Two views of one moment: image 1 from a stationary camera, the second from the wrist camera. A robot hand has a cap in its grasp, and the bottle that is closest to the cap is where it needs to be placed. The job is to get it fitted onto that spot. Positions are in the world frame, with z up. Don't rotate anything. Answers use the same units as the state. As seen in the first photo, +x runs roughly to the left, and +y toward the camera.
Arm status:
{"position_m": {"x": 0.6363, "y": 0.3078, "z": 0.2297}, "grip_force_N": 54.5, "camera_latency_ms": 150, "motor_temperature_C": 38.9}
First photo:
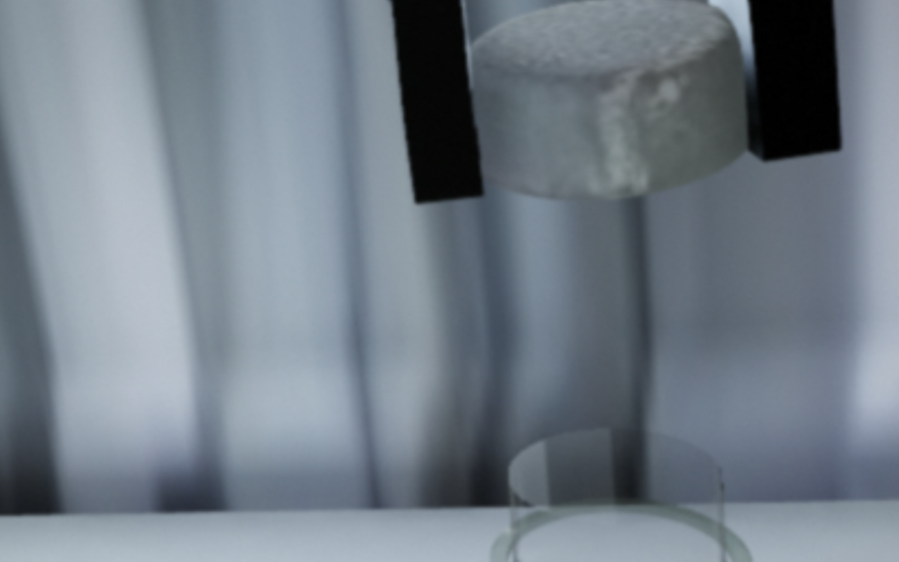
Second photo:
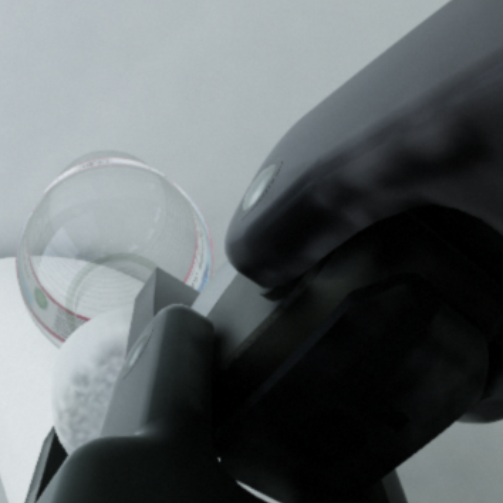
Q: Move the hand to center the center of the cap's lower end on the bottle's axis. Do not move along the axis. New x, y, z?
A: {"x": 0.6380, "y": 0.3088, "z": 0.2297}
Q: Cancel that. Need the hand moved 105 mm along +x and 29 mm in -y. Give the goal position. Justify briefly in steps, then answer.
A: Now at {"x": 0.6363, "y": 0.3078, "z": 0.2297}
Move by {"x": 0.1050, "y": -0.0290, "z": 0.0000}
x: 0.6363 + 0.1050 = 0.7413
y: 0.3078 - 0.0290 = 0.2788
z: 0.2297 + 0.0000 = 0.2297
=> {"x": 0.7413, "y": 0.2788, "z": 0.2297}
